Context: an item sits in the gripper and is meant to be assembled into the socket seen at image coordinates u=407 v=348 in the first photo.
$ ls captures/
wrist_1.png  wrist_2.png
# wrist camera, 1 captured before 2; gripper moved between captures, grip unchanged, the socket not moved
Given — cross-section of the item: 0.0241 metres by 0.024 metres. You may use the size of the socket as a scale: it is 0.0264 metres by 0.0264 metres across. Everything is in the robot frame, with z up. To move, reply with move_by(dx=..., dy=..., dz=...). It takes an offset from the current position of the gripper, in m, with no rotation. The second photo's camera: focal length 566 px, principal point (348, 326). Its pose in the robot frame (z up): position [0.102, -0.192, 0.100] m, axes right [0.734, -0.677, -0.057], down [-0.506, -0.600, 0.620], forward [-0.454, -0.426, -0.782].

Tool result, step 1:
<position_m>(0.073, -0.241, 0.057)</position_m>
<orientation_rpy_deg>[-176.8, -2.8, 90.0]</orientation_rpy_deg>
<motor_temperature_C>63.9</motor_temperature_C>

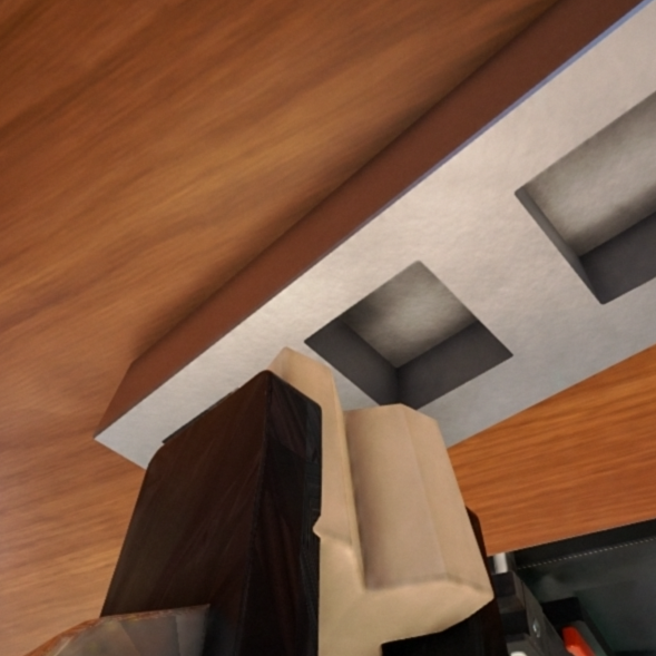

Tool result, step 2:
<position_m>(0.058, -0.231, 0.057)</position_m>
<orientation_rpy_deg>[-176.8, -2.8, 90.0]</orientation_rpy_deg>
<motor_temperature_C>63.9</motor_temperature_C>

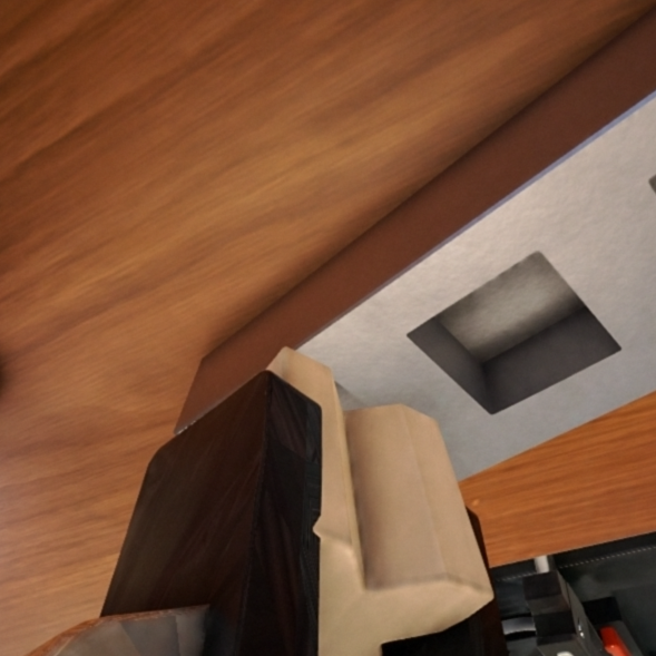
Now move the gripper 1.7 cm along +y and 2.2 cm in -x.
move_by(dx=-0.022, dy=0.017, dz=0.000)
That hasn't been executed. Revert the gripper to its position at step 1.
move_by(dx=0.015, dy=-0.010, dz=0.000)
